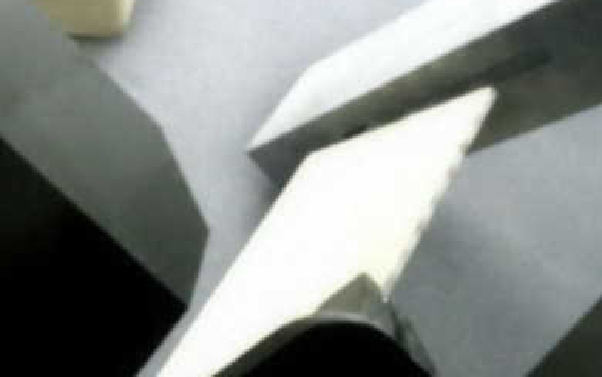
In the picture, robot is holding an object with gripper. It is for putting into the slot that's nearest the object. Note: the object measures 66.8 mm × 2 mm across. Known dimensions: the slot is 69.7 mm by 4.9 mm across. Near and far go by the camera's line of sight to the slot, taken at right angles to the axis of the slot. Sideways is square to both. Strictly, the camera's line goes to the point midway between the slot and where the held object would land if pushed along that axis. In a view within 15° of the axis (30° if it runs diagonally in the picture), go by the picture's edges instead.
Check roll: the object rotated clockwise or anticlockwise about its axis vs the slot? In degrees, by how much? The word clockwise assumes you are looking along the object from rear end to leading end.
clockwise, 1 deg

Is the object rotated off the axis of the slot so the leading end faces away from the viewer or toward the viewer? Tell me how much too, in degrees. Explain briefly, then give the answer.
Leading end at (394, 127)
50 mm back along its center line: (291, 292)
If it were straight, that would be at (292, 284)
The difference has a component of 8.4 px away from the viewer
At about 2.48 px/mm, that's 8.4 / 2.48 = 3.4 mm
Its rear end leans asin(3.4 / 50) = 4° that way, so its leading end points toward the viewer
Final answer: toward, 4 deg

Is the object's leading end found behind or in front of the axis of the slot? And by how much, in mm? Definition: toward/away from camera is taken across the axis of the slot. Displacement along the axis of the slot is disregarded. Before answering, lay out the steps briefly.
Leading end at (394, 127), slot at (436, 101)
Gap along the axis ≈ 11.5 mm
Pushed straight in, it lands at (413, 97)
Its miss has a component of 9.2 px away from the viewer
Scale that way ≈ 2.79 px/mm
Offset = 9.2 / 2.79 = 3.3 mm
Final answer: behind, 3.3 mm

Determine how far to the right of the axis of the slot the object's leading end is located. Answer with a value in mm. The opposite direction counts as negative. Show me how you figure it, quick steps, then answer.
Leading end at (394, 127), slot at (436, 101)
Gap along the axis ≈ 11.5 mm
Pushed straight in, it lands at (413, 97)
Its miss has a component of 22.3 px to the left
Scale that way ≈ 4.09 px/mm
Offset = 22.3 / 4.09 = 5.5 mm
Final answer: -5.5

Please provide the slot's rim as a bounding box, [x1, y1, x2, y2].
[341, 44, 553, 147]

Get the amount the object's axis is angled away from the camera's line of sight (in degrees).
53 deg

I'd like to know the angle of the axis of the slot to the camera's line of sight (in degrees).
47 deg

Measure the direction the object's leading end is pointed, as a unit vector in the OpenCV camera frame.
[0.42, -0.66, 0.62]

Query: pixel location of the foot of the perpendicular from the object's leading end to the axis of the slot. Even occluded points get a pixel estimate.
(418, 131)
